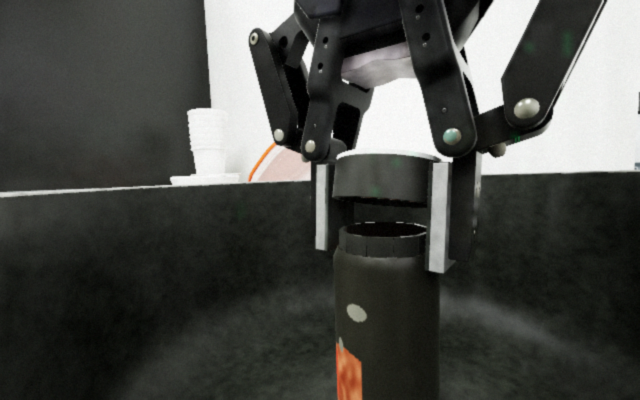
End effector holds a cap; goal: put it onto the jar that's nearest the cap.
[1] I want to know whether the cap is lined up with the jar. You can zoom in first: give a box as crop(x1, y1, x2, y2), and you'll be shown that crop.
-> crop(300, 90, 480, 270)
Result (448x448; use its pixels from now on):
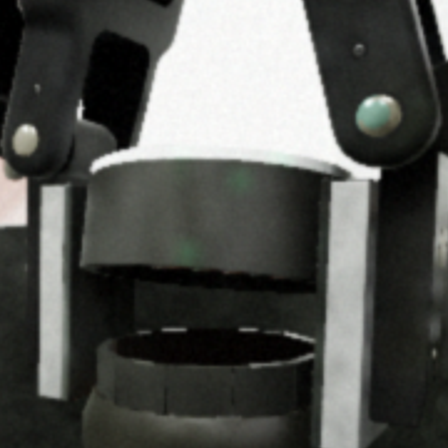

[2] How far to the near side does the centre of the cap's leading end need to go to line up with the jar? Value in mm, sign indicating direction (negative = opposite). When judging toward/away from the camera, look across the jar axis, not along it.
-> 0

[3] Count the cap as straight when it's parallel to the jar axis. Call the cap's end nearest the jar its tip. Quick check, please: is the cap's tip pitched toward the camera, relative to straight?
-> Yes

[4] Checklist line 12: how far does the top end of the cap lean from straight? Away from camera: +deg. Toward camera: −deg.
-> 9°

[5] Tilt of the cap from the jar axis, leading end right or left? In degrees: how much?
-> Left, 6 degrees
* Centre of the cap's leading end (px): [210, 280]
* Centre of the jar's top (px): [208, 345]
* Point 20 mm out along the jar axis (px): [206, 219]
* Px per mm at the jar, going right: 6.4
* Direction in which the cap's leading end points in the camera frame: [-0.10, 0.99, -0.06]
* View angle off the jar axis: 80 degrees
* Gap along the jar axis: 10 mm
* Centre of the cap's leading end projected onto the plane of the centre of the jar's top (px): [211, 345]
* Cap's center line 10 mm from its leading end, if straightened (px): [208, 217]
